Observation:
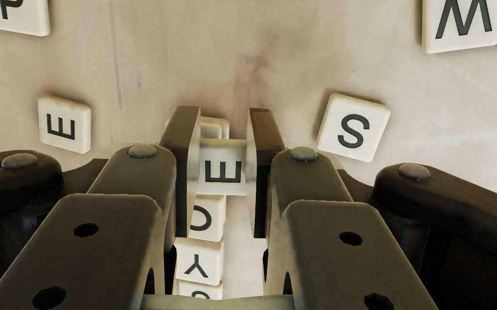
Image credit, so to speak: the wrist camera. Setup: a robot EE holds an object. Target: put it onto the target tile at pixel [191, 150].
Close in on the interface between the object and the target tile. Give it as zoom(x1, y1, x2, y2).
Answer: zoom(110, 40, 350, 280)
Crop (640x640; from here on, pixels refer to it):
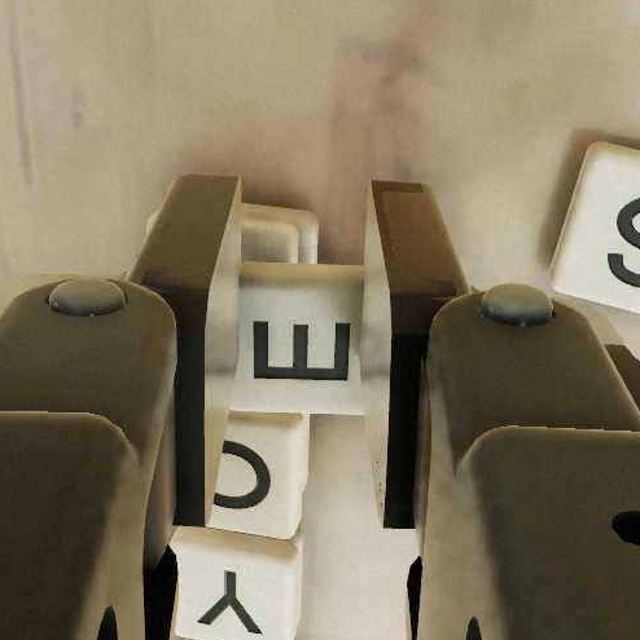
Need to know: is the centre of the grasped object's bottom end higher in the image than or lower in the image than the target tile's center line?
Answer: Lower
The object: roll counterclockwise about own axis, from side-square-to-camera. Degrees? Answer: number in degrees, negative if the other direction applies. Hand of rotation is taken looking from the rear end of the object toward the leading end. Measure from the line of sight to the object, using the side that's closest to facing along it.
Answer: 2
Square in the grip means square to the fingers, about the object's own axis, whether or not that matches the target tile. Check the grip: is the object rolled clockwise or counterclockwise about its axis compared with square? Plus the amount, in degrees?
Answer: 1° counterclockwise
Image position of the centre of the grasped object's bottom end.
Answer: (304, 331)
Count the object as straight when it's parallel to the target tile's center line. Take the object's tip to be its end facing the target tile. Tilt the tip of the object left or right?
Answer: Right
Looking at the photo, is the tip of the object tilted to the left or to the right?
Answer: To the left.
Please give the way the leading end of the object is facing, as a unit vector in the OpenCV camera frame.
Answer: [-0.02, -0.51, 0.86]
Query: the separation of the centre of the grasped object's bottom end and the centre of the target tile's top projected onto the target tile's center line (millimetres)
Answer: 5.8
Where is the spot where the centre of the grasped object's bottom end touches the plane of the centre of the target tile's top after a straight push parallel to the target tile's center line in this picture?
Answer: (315, 311)
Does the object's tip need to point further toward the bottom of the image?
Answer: Yes
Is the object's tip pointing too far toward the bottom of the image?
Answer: No
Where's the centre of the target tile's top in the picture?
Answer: (216, 294)
